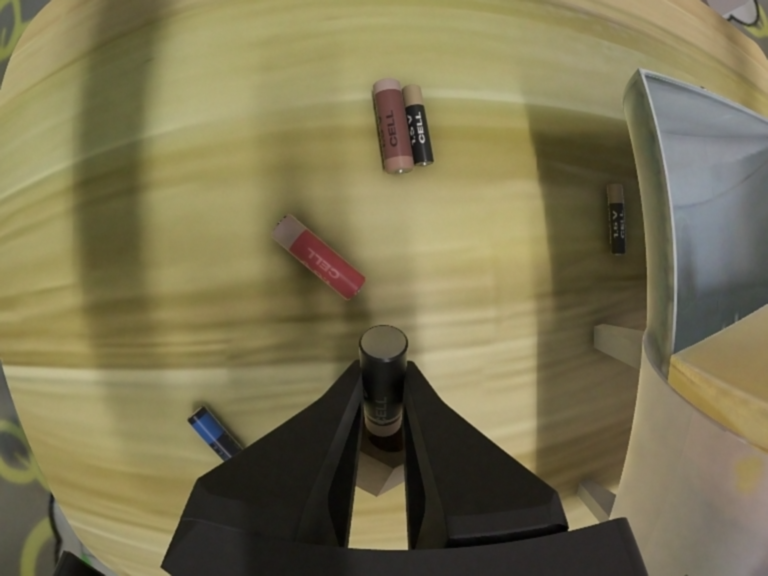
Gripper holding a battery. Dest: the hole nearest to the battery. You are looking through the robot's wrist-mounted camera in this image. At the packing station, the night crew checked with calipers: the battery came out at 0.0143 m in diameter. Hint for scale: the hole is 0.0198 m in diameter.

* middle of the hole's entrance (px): (390, 430)
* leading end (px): (383, 422)
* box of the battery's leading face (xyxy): [365, 407, 400, 437]
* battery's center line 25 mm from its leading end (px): (383, 389)
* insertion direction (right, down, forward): [-0.20, 0.79, 0.57]
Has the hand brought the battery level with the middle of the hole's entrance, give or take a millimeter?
yes
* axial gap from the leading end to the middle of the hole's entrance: 1 mm
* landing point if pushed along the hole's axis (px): (382, 423)
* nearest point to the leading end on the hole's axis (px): (390, 429)
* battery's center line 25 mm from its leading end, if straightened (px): (397, 386)
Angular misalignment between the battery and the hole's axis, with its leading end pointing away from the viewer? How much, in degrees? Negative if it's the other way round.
8
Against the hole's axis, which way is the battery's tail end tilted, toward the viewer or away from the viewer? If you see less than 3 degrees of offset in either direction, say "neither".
toward
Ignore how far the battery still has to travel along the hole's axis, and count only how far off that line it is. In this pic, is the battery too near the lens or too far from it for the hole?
Too far
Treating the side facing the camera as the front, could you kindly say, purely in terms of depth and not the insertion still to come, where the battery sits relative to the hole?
Behind it
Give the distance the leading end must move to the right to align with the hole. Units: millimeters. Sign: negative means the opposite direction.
4
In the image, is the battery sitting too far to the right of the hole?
No
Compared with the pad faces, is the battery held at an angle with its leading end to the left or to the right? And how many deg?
0 degrees
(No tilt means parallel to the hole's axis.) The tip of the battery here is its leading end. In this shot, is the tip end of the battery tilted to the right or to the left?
It's tilted to the right.
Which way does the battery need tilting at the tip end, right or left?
Left
